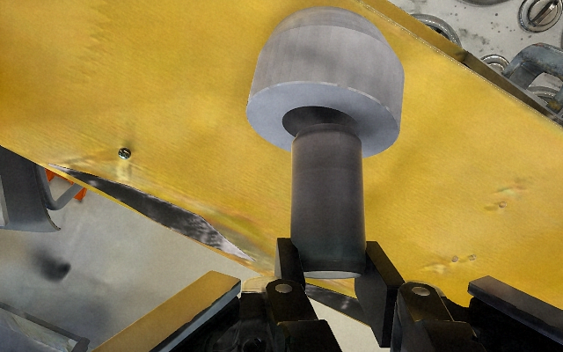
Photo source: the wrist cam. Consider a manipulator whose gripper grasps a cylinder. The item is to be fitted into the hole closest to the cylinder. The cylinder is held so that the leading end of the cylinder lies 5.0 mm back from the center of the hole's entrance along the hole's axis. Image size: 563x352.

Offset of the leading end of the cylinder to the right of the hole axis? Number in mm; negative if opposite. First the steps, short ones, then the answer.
Leading end at (326, 136), hole at (320, 127)
Gap along the axis ≈ 5.0 mm
Pushed straight in, it lands at (328, 125)
Its miss has a component of 6.8 px to the right
Scale that way ≈ 2.49 px/mm
Offset = 6.8 / 2.49 = 2.7 mm
Answer: 2.7

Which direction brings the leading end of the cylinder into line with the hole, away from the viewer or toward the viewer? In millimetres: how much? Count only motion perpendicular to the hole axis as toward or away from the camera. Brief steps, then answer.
Leading end at (326, 136), hole at (320, 127)
Gap along the axis ≈ 5.0 mm
Pushed straight in, it lands at (328, 125)
Its miss has a component of 3.0 px toward the viewer
Scale that way ≈ 1.21 px/mm
Offset = 3.0 / 1.21 = 2.5 mm
Answer: 2.5 mm away

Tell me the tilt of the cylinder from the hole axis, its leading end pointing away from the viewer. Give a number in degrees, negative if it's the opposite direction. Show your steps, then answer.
If it were straight, the cylinder would be seen about 62° from end-on
It's seen about 65° from end-on
Its rear end leans 65 - 62 = 3° away from the viewer, so its leading end points toward the viewer
Answer: -3

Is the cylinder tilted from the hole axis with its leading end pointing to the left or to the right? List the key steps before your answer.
Leading end at (326, 136)
50 mm back along its center line: (328, 263)
If it were straight, that would be at (306, 260)
The difference has a component of 22.3 px to the right
At about 2.82 px/mm, that's 22.3 / 2.82 = 7.9 mm
Its rear end leans asin(7.9 / 50) = 9° that way, so its leading end points to the left
Answer: Left

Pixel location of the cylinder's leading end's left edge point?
(294, 136)

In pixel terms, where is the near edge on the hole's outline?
(323, 106)

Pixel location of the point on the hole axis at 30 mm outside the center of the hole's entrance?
(309, 195)

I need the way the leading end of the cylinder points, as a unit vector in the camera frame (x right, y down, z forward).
[0.02, -0.94, 0.33]
